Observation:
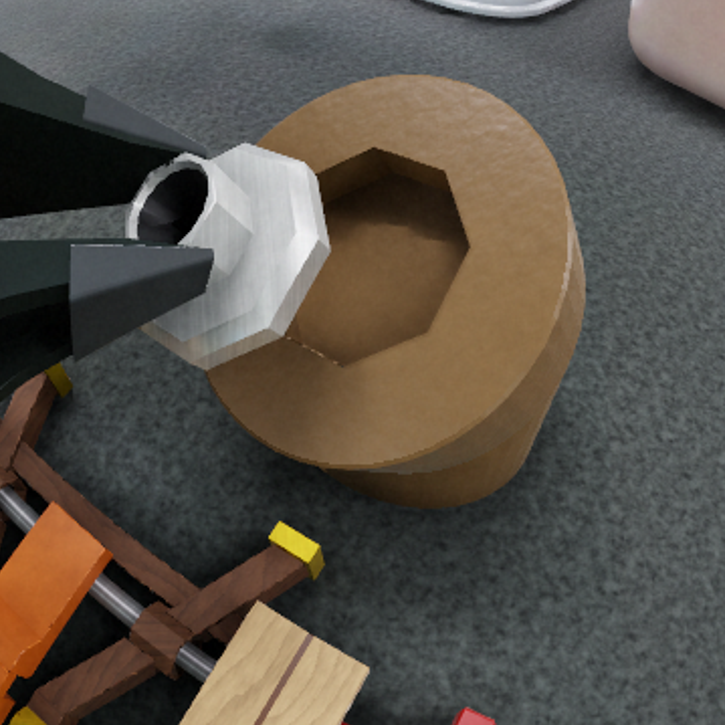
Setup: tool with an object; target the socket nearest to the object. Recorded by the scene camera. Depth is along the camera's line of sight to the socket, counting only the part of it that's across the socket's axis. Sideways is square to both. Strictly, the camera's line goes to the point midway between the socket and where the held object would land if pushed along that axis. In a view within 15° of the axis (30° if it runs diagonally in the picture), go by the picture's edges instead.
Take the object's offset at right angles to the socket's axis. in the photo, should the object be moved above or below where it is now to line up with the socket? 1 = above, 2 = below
1
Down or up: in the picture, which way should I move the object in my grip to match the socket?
up
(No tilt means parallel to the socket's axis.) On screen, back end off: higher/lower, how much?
Higher, 4°
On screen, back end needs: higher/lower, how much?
Lower, 4°
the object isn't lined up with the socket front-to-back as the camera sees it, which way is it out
back, away from the camera
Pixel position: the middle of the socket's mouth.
[357, 250]
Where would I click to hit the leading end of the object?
[230, 256]
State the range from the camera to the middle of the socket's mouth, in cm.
14.8 cm
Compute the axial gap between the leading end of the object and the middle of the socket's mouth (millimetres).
20.6 mm
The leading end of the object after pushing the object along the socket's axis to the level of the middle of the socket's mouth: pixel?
[278, 285]
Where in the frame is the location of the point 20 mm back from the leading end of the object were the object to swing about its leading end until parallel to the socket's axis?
[173, 221]
